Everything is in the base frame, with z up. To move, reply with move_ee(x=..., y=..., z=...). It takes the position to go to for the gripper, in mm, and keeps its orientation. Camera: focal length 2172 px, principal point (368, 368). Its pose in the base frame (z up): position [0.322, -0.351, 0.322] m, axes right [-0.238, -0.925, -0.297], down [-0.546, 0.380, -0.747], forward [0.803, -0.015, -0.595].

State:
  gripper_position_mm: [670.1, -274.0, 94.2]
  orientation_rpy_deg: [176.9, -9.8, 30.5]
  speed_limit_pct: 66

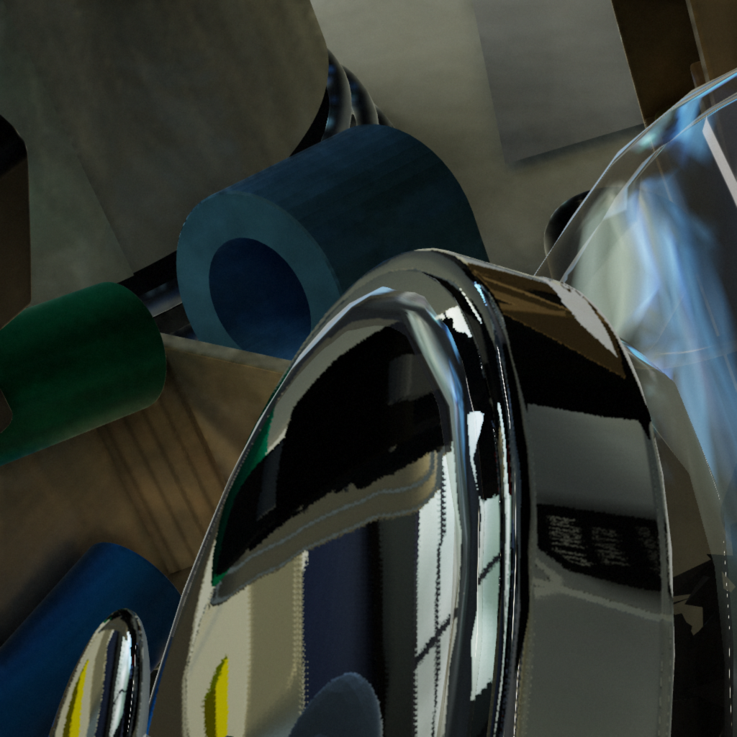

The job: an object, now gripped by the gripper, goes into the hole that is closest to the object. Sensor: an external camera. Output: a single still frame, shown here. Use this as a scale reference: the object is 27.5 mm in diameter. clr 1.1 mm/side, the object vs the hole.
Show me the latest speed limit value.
66%
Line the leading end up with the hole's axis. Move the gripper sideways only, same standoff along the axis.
move_ee(x=666.1, y=-275.7, z=90.4)
